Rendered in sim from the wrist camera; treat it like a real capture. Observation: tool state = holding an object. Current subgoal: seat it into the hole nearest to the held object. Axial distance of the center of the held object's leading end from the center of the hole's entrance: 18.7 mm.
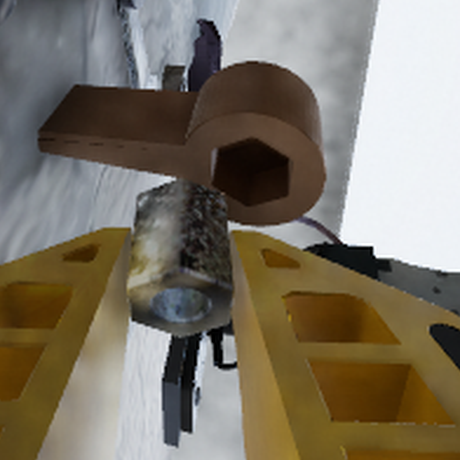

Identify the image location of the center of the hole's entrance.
(250, 173)
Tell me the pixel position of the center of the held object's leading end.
(181, 212)
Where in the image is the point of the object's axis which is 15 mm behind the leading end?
(180, 284)
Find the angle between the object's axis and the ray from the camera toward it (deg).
51°
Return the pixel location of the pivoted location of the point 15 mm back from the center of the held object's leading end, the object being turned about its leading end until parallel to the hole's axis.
(164, 277)
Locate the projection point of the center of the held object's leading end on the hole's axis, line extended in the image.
(244, 236)
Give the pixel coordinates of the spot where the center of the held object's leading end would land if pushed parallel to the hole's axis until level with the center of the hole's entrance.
(196, 152)
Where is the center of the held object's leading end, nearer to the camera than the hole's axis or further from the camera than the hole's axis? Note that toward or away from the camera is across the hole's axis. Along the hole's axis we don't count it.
Nearer
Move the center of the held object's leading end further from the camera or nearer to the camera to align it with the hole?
Further
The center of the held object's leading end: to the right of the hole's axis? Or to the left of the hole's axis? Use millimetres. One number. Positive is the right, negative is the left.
-13.1
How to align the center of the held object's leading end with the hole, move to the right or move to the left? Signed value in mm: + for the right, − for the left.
13.1
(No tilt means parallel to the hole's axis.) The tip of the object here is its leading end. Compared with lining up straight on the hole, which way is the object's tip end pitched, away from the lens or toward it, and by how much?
Toward the lens, 5°
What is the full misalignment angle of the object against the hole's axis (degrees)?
12°
